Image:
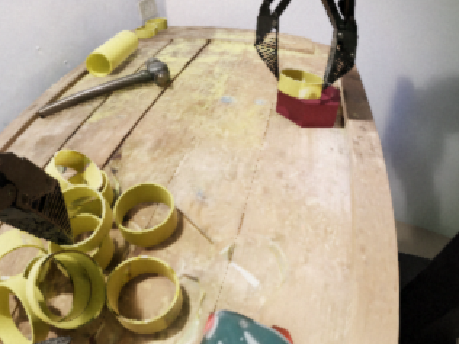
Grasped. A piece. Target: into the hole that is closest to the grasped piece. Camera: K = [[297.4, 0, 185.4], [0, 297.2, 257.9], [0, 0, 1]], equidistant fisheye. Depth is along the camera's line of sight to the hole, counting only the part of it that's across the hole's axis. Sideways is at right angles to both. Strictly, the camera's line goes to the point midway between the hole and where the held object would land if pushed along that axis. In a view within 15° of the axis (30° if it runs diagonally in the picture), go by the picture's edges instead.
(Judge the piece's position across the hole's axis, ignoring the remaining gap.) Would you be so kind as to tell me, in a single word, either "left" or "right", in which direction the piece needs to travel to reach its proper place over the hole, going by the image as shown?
right
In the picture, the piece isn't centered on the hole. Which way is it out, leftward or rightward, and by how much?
Leftward, 13.5 mm
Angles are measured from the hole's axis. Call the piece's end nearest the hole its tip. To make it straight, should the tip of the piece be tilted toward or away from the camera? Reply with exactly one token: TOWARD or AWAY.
AWAY
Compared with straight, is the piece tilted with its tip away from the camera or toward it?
It's tilted with its tip toward the camera.
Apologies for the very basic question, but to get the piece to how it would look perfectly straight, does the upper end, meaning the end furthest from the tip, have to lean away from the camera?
No
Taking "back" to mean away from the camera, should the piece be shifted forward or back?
back
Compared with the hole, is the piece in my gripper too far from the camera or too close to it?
It's too close to the camera.
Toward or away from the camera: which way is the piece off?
Toward the camera
